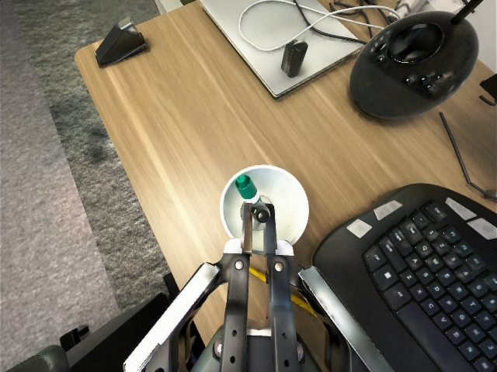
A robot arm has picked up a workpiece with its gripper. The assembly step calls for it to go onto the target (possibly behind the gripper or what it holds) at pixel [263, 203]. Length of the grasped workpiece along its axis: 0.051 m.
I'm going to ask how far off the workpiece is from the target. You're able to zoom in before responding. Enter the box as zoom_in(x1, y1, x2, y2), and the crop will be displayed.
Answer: zoom_in(210, 160, 310, 260)
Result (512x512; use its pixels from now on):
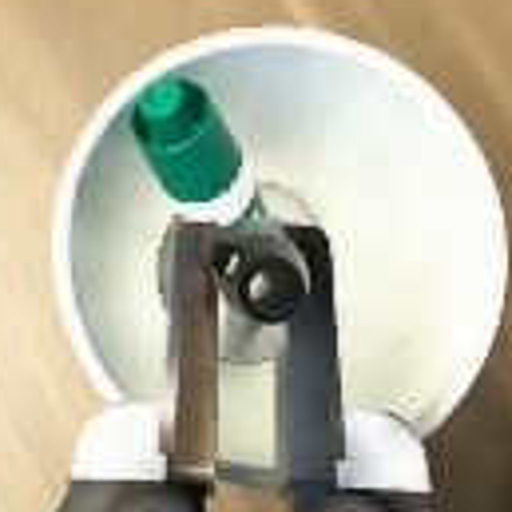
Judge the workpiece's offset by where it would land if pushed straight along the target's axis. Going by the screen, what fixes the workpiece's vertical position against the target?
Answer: Bring it higher
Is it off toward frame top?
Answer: No
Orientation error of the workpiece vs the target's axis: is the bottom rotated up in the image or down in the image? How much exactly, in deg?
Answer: up, 8 deg
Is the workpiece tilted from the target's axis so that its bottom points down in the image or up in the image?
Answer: up
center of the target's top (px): (274, 224)
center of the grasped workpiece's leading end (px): (247, 255)
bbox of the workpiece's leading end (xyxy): [211, 219, 284, 292]
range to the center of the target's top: 15.7 cm
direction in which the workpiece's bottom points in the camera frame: [0.02, 0.08, 1.00]
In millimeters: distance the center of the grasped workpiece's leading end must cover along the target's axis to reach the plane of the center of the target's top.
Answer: Can't tell exactly from nearly end-on: about 17 to 33 mm. A look from the side would settle it.
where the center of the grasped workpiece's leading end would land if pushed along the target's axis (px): (240, 263)
